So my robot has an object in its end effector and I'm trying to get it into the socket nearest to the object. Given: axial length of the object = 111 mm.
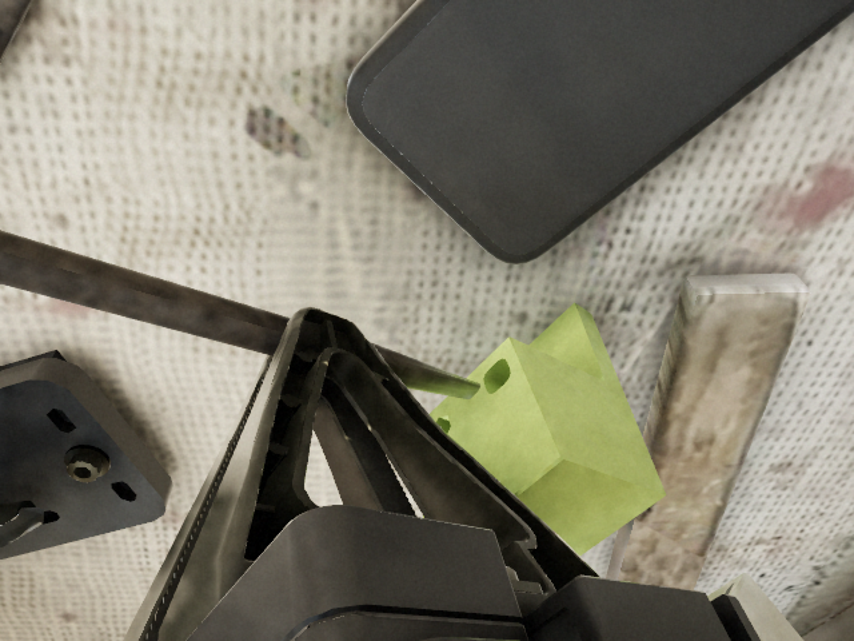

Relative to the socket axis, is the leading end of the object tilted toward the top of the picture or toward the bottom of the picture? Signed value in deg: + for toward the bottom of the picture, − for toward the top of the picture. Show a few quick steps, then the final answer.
Leading end at (473, 391)
50 mm back along its center line: (288, 339)
If it were straight, that would be at (295, 321)
The difference has a component of 18.8 px toward the bottom of the picture
At about 4.96 px/mm, that's 18.8 / 4.96 = 3.8 mm
Its rear end leans asin(3.8 / 50) = 4° that way, so its leading end points toward the top of the picture
=> -4

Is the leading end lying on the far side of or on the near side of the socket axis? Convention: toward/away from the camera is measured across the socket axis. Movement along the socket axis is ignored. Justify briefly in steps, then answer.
Leading end at (473, 391), socket at (496, 376)
Gap along the axis ≈ 2.5 mm
Pushed straight in, it lands at (481, 394)
Its miss has a component of 7.8 px to the far side
Scale that way ≈ 2.7 px/mm
Offset = 7.8 / 2.7 = 2.9 mm
=> far side
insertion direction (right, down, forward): [0.76, 0.34, 0.56]
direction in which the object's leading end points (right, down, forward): [0.79, 0.27, 0.55]
